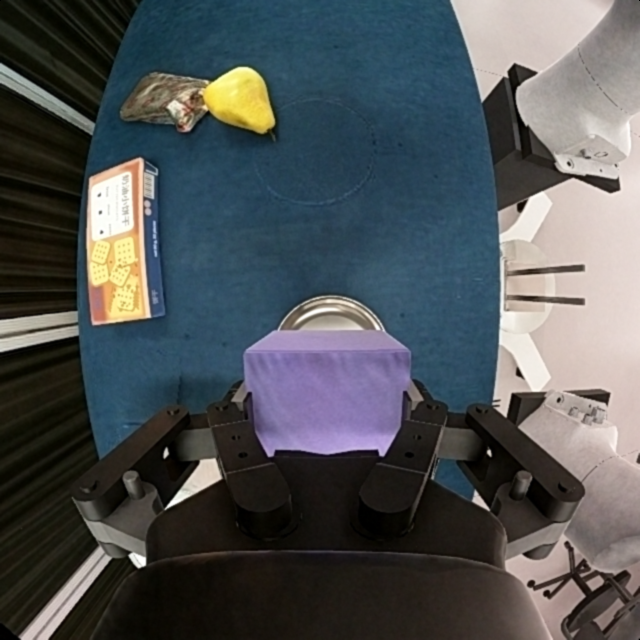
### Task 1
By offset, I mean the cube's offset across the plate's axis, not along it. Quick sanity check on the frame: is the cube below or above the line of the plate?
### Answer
Above

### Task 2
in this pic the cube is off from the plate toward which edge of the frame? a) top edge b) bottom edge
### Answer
a

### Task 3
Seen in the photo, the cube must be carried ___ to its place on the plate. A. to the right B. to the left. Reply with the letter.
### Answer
A

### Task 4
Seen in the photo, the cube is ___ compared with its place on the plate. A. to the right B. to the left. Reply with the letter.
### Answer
B
